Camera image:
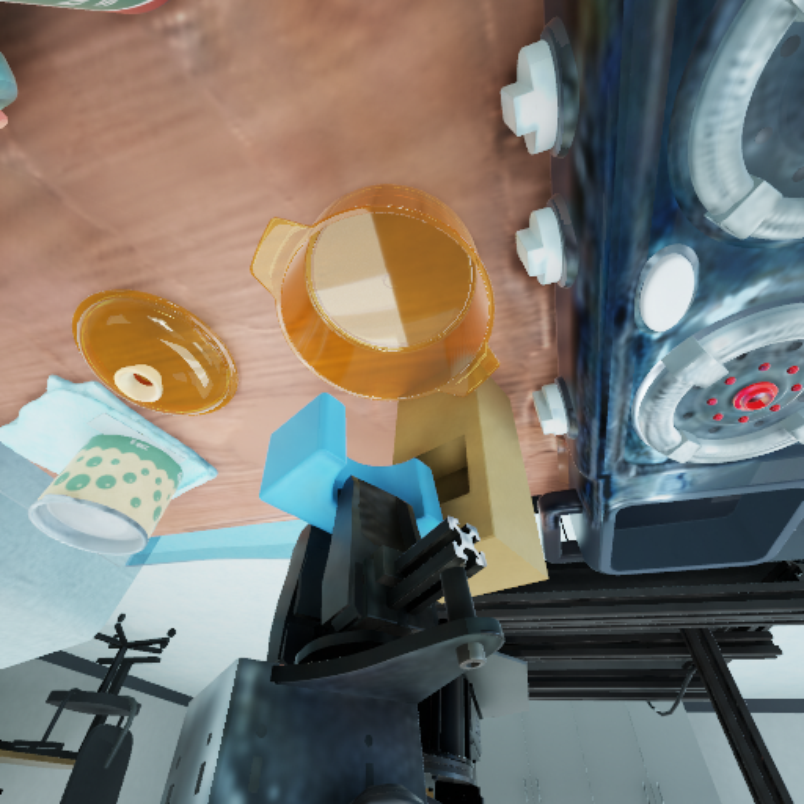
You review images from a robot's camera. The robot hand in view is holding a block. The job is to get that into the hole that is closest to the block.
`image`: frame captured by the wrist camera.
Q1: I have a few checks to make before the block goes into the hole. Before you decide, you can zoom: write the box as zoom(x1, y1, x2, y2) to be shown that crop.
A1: zoom(230, 390, 490, 650)
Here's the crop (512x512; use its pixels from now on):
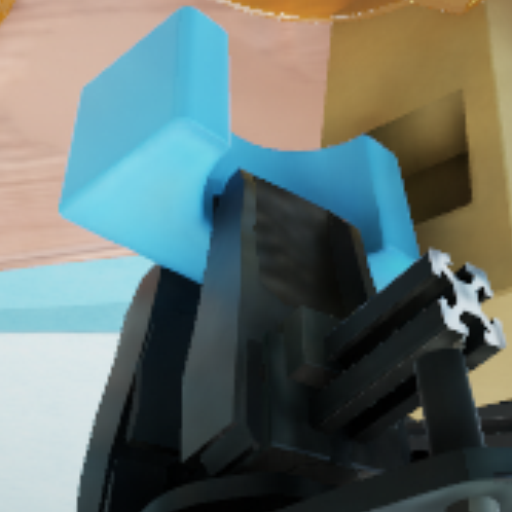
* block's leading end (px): (357, 244)
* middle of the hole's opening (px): (405, 167)
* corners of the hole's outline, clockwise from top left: (351, 138), (463, 87), (472, 203), (345, 251)
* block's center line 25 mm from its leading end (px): (278, 197)
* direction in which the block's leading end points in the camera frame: [0.64, 0.54, 0.55]
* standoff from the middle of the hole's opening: 2 mm
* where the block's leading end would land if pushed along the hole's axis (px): (363, 248)
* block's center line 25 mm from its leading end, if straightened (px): (279, 190)
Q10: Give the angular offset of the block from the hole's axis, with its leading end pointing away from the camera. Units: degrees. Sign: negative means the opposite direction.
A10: 3
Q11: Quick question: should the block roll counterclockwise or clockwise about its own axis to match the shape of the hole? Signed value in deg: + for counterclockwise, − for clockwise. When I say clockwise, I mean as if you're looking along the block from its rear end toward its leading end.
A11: -10
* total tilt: 4°
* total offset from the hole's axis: 20 mm
